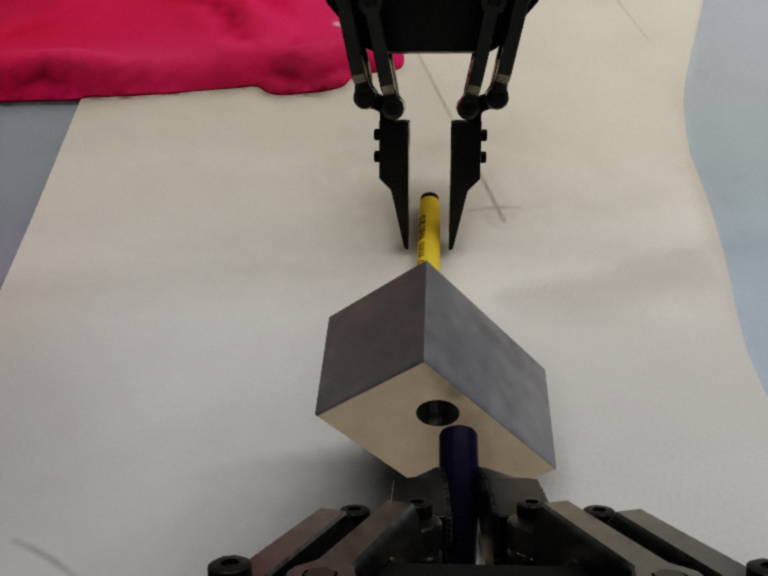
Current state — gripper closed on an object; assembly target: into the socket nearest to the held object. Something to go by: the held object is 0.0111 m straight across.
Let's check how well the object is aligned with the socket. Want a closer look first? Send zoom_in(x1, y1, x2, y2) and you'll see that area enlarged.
zoom_in(360, 316, 620, 576)
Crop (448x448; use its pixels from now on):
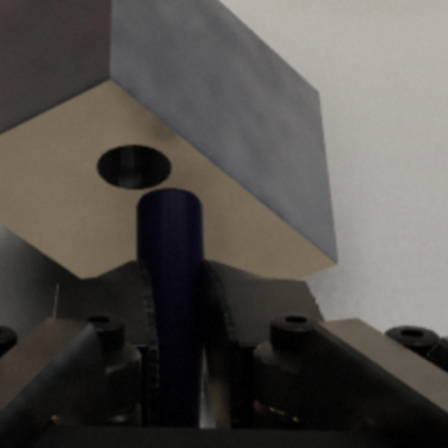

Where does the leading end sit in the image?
(169,201)

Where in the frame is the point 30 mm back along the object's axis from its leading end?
(172,378)

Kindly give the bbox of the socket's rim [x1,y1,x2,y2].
[96, 144, 171, 189]

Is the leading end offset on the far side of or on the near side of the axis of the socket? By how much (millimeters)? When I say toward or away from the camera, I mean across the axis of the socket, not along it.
near side, 3.7 mm

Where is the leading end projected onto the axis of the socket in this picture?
(133,214)

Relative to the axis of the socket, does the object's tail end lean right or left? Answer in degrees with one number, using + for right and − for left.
0

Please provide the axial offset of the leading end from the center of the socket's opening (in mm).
9.7 mm

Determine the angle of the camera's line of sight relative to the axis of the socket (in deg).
54 degrees

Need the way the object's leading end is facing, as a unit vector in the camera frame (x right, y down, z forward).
[0.04, -0.80, 0.60]

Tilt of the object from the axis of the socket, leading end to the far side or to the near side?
near side

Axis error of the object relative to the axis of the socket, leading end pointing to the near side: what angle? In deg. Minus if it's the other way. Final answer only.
+9

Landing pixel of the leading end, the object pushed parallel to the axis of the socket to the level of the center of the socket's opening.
(169,155)

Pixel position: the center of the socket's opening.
(134,167)

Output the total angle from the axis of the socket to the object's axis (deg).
9 degrees
